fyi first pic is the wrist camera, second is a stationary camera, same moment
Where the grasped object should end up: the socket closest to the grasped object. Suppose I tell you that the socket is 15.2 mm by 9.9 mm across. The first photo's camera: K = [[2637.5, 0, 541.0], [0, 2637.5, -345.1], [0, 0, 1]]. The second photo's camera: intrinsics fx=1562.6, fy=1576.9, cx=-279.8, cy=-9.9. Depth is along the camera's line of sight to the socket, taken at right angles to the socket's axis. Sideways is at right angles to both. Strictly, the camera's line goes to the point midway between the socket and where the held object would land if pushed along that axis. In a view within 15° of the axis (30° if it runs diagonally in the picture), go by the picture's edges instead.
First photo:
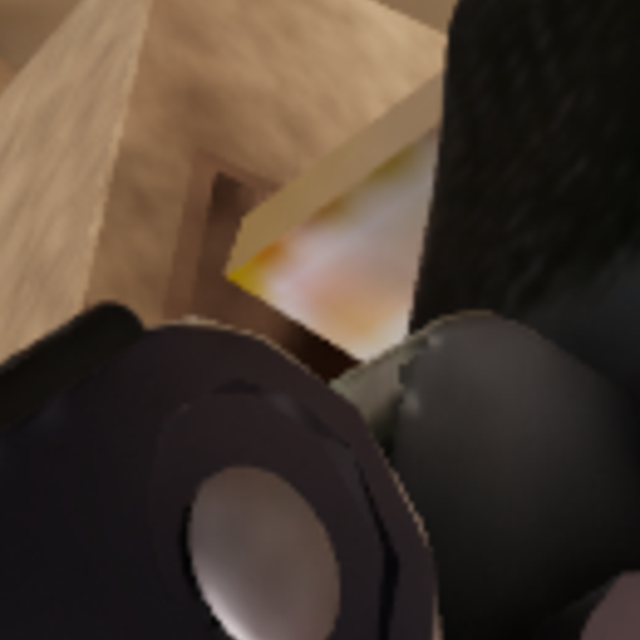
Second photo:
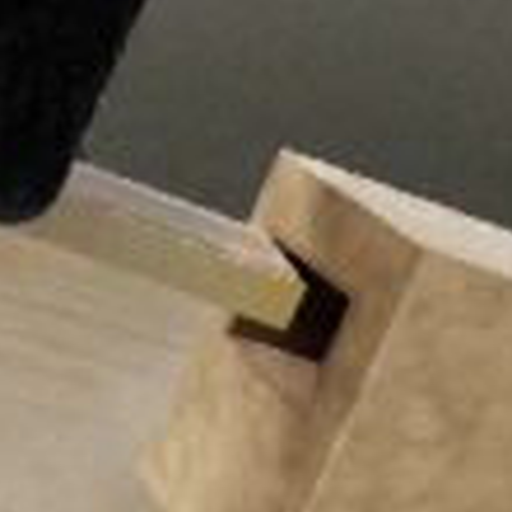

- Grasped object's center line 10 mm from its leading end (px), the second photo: (170, 240)
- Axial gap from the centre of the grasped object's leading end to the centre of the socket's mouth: 0.4 cm
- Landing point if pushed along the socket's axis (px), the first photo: (266, 330)
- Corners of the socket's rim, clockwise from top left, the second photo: (271, 234), (352, 300), (302, 408), (227, 332)
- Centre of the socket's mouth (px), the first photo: (324, 298)
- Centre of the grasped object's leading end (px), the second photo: (280, 281)

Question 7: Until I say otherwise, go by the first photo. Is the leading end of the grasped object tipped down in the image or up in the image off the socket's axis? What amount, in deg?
6 deg up

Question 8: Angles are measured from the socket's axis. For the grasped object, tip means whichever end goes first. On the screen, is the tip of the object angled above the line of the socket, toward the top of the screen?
Yes

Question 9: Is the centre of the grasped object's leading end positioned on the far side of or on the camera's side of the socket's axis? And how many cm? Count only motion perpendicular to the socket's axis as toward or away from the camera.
0.5 cm to the camera's side
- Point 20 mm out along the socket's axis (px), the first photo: (531, 105)

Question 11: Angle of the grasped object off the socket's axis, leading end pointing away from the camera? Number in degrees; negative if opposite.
-4

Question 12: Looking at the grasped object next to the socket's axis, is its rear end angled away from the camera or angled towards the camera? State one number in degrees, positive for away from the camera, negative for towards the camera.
+4
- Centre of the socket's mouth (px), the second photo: (285, 317)
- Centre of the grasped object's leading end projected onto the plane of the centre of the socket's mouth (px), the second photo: (318, 294)

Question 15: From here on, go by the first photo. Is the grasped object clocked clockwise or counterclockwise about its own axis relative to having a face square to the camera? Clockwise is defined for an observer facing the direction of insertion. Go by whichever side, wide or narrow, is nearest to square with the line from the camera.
Counterclockwise
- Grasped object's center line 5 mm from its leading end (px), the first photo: (362, 254)
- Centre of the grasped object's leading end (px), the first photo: (302, 297)
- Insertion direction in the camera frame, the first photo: [-0.56, 0.61, 0.56]

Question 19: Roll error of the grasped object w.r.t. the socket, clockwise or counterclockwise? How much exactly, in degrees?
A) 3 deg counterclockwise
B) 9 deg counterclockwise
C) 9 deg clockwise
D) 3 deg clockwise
C

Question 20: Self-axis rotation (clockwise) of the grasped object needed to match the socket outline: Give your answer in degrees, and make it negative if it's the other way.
-9
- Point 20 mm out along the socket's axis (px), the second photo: (78, 245)
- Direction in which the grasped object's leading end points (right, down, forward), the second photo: [0.94, 0.35, 0.03]

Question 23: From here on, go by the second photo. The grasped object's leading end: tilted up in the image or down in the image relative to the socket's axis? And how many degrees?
1 deg down
